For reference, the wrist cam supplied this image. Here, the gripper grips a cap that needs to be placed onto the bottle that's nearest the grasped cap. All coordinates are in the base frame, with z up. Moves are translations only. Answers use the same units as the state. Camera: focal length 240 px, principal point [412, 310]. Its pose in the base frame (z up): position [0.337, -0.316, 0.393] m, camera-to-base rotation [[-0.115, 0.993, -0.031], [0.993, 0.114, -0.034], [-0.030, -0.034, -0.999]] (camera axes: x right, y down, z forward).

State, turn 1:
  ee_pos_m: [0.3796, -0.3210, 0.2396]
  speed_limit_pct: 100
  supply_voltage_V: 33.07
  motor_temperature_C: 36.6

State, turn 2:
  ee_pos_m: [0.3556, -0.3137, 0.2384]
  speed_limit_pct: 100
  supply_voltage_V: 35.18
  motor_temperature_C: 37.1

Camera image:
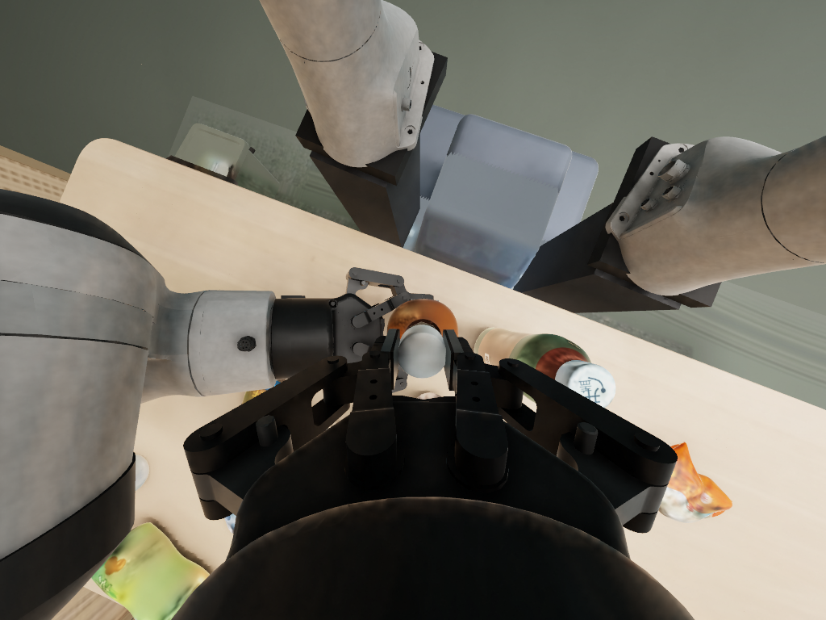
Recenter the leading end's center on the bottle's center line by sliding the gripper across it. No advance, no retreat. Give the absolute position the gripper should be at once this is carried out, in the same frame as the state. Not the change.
[0.3522, -0.3138, 0.2384]
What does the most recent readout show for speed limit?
100%
